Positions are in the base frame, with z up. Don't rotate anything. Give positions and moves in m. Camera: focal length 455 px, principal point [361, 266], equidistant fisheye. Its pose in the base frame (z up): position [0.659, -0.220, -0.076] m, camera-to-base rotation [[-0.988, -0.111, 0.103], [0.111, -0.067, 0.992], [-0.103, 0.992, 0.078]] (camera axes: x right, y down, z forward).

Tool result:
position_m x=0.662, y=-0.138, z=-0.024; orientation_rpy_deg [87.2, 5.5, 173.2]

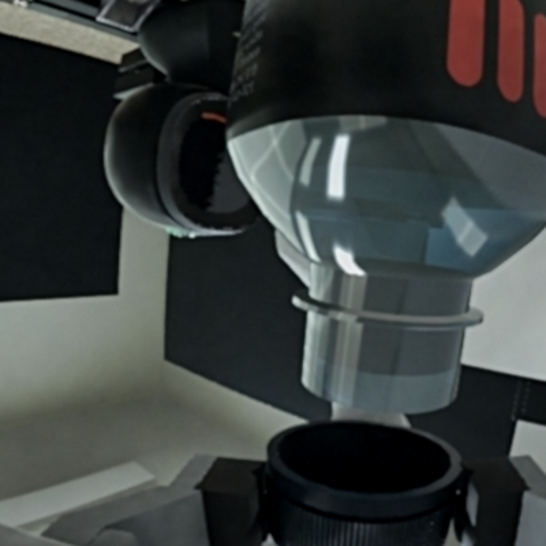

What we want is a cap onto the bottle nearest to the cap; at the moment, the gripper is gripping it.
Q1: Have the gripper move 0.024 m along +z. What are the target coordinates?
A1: x=0.662, y=-0.138, z=0.000

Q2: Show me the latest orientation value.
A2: [87.2, 5.5, 173.2]
